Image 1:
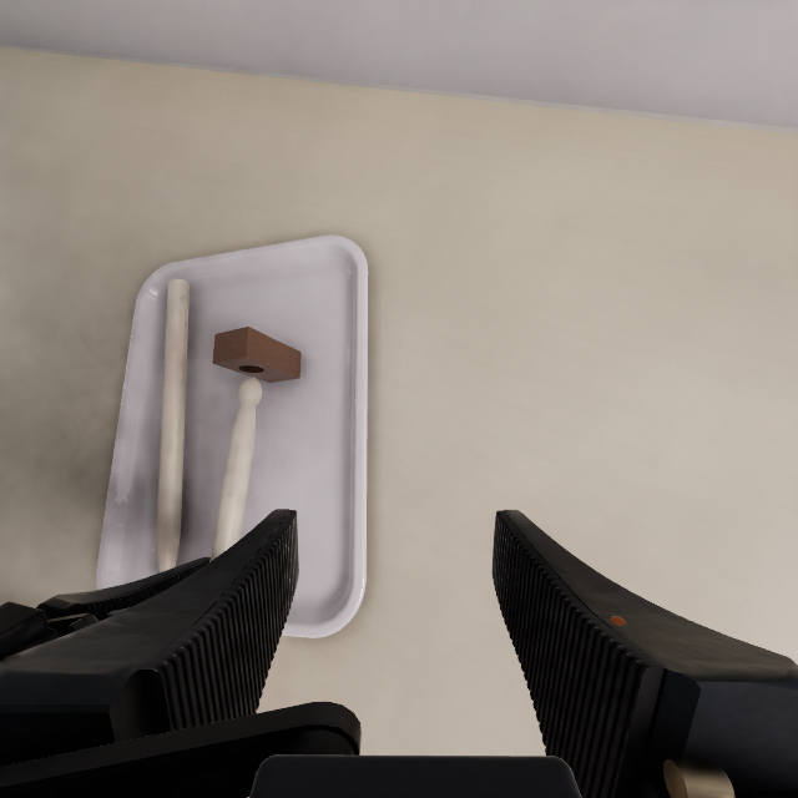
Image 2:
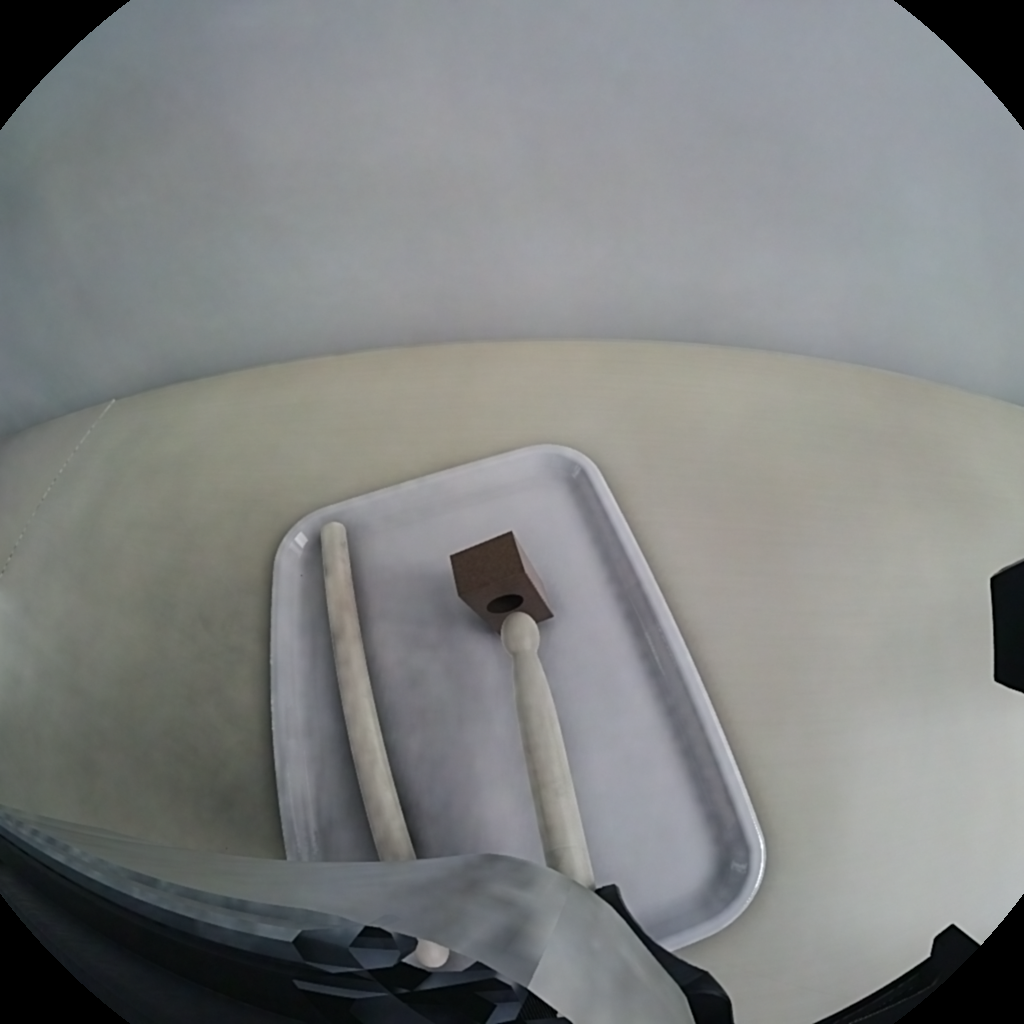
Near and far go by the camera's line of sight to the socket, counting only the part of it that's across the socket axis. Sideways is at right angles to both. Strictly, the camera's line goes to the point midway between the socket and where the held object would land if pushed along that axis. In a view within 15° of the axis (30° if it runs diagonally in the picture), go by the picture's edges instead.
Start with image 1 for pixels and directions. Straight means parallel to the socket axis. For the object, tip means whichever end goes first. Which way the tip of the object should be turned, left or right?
It should be turned to the left.
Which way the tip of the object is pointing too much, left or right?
It points too much to the right.
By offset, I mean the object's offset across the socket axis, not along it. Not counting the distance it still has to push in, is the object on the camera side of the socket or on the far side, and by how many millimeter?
On the camera side, 4.2 mm.
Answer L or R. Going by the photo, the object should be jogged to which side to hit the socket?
L
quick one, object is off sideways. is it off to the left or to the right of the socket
to the right
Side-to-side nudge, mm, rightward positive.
-0.8 mm
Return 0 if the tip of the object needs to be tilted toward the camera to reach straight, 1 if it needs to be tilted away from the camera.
1
